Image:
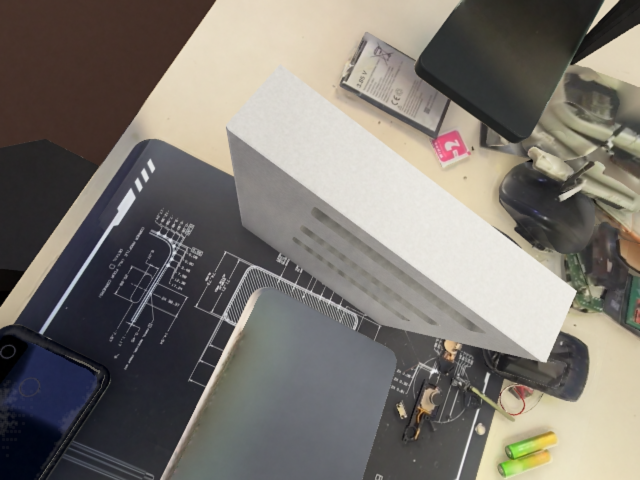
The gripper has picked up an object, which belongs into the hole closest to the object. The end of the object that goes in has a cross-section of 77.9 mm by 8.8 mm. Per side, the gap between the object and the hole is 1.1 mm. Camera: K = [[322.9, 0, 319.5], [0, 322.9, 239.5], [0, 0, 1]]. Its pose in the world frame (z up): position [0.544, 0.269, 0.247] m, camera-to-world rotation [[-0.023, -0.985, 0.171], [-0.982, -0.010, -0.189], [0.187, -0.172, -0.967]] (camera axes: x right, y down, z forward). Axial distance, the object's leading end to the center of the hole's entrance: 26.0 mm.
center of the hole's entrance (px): (369, 276)
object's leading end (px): (334, 320)
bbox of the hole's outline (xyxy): [298, 224, 441, 326]
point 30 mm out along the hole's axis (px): (334, 331)
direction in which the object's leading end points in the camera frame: [0.38, -0.85, 0.35]
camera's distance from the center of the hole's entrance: 15.5 cm
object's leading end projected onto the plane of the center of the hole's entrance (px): (364, 273)
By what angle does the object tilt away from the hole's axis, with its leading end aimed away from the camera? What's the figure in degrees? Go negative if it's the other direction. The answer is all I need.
4
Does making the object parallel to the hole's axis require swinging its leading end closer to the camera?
yes
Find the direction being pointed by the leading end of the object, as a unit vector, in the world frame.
[0.89, -0.43, -0.12]
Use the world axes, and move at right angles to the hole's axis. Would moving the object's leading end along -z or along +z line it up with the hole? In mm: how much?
-z, 0.9 mm
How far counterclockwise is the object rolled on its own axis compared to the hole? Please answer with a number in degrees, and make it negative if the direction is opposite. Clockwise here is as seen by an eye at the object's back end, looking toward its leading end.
-15
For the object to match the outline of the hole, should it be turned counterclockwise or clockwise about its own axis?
counterclockwise
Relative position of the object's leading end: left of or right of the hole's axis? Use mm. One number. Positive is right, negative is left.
-2.8
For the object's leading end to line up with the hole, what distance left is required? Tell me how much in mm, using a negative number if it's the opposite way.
-2.8
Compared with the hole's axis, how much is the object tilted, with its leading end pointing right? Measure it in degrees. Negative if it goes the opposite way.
-11
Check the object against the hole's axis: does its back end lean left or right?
right
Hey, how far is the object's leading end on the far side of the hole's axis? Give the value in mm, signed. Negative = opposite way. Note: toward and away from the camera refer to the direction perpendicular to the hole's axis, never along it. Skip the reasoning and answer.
-1.6
